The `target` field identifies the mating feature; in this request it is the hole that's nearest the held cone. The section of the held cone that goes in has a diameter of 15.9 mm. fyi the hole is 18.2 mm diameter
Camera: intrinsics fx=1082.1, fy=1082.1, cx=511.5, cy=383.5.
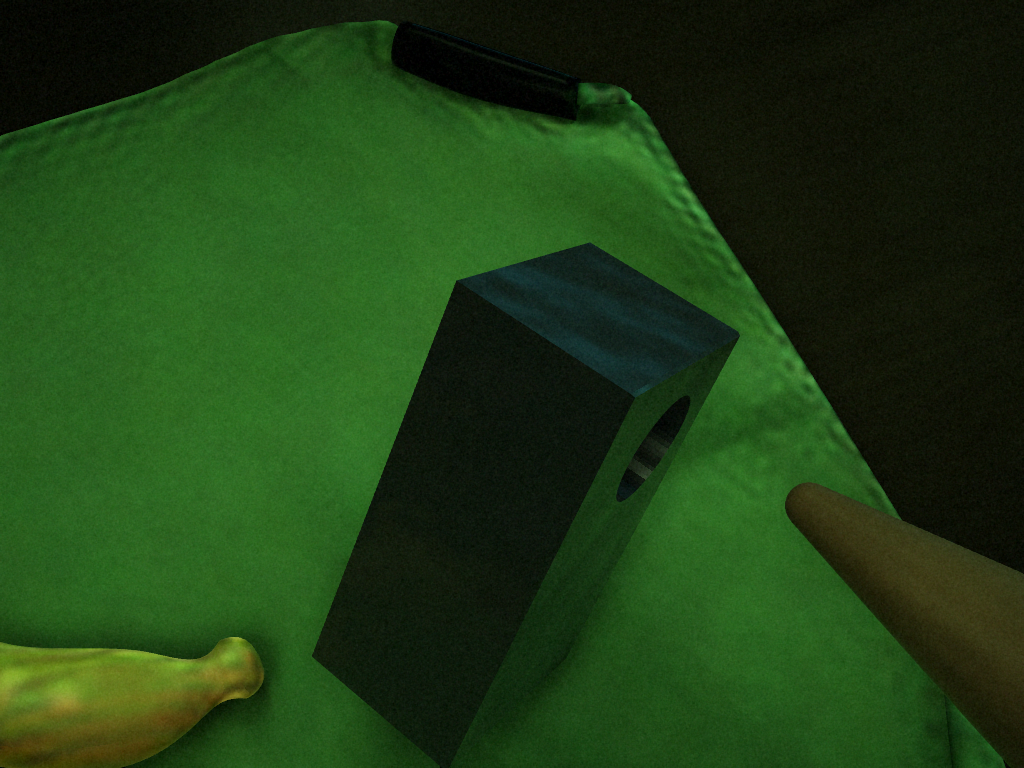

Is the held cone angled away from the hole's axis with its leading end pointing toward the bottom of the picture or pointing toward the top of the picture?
Up

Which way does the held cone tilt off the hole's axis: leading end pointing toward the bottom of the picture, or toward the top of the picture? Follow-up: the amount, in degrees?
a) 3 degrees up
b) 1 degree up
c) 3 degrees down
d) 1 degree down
a

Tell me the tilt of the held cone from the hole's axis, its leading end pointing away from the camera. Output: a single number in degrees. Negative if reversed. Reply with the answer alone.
-6

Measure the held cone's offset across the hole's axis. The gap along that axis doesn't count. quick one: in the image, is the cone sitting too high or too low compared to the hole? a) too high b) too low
a
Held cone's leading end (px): (789, 491)
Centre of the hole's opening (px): (653, 449)
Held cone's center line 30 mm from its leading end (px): (981, 632)
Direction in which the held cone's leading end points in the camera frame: [-0.77, -0.59, 0.24]
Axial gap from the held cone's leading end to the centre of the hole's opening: 19.0 mm
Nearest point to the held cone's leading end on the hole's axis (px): (767, 524)
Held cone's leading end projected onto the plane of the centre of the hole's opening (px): (674, 416)
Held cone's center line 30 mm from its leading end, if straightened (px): (993, 623)
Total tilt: 6 degrees
